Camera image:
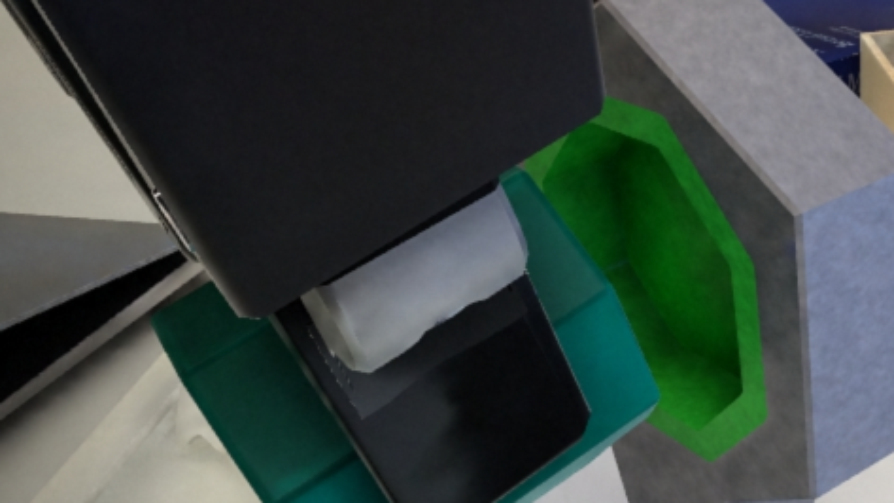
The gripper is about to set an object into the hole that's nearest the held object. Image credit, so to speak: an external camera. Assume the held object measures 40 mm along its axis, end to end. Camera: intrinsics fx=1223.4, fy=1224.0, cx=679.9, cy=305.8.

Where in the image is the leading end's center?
(558, 282)

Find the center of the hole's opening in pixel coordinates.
(635, 280)

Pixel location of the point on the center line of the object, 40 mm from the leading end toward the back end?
(256, 478)

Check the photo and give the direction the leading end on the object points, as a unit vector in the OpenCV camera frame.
[0.78, -0.54, 0.32]

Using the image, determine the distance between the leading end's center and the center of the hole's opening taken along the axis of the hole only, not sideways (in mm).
12 mm

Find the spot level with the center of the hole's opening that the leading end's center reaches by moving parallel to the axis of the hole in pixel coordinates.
(638, 249)

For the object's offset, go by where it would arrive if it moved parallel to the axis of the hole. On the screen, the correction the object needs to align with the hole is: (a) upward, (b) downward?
(b) downward

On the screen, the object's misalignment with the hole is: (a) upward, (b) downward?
(a) upward

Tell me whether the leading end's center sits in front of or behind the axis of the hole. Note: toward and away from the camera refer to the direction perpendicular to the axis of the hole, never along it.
In front

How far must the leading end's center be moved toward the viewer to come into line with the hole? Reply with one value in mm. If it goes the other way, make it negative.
-4

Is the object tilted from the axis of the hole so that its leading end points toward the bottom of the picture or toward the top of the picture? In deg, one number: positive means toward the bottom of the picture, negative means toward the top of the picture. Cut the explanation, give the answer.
-10

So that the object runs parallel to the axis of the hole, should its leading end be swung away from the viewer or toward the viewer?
Away

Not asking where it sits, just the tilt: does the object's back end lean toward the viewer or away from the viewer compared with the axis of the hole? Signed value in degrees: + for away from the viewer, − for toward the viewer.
12
